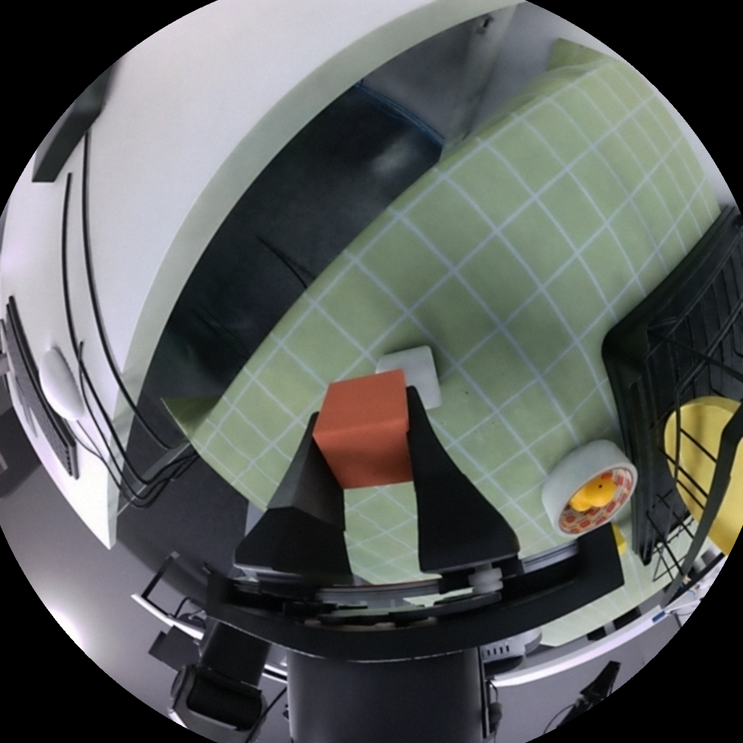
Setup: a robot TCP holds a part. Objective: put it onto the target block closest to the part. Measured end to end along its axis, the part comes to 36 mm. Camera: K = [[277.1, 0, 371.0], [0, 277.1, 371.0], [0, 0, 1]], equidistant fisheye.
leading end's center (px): (374, 405)
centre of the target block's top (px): (409, 389)
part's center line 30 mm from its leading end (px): (371, 450)
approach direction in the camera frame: [0.14, -0.34, 0.93]
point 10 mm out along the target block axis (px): (409, 396)
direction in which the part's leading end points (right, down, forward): [0.05, -0.50, 0.86]
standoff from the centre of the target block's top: 28.4 mm
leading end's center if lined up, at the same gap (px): (408, 412)
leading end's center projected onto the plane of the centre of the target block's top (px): (381, 382)
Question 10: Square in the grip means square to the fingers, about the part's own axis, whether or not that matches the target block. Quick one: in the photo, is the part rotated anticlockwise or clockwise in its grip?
It's rotated clockwise in its grip.
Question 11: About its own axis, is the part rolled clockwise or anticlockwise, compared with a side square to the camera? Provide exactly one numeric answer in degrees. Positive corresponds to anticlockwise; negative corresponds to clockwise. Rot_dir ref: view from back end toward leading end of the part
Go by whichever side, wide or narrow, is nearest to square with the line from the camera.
18
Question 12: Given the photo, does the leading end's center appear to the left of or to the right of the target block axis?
left
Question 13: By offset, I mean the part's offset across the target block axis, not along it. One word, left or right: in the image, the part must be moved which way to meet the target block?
right
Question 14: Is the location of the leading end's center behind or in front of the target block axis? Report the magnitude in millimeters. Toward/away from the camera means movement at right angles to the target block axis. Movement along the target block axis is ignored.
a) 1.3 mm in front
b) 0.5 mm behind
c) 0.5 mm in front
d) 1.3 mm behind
a
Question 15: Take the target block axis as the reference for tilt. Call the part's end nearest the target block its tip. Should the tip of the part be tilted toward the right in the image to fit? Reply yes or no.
yes
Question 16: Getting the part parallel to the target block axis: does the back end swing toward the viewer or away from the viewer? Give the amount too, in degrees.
toward, 9°
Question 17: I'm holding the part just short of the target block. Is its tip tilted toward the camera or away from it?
Toward the camera.
